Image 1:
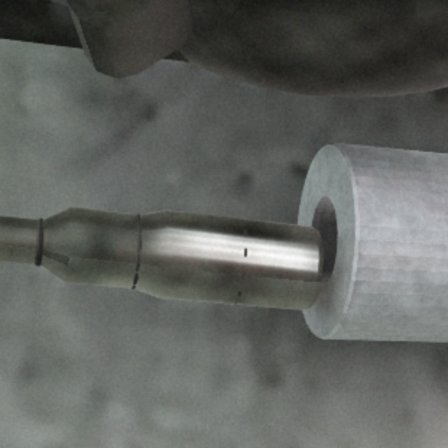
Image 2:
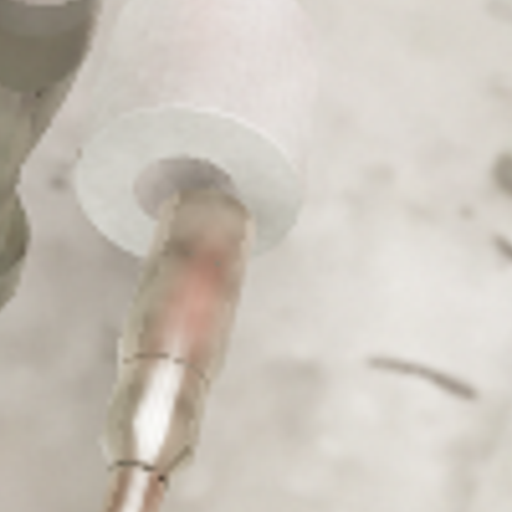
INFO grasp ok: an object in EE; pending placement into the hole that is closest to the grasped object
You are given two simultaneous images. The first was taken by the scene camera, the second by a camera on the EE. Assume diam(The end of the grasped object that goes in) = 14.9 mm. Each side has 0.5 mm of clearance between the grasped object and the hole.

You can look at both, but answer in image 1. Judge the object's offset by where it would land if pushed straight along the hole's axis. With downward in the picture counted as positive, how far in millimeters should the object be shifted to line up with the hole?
-4.8 mm
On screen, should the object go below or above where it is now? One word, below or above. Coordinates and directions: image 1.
above
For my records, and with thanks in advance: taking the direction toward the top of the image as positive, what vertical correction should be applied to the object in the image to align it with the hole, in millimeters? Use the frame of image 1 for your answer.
+4.8 mm
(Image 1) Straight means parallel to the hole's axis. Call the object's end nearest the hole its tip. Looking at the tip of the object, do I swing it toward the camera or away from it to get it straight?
Away
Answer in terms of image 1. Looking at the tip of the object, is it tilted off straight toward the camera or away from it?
Toward
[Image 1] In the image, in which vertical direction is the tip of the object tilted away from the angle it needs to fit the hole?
Down
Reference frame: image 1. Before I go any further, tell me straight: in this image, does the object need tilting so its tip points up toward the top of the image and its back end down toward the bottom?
Yes
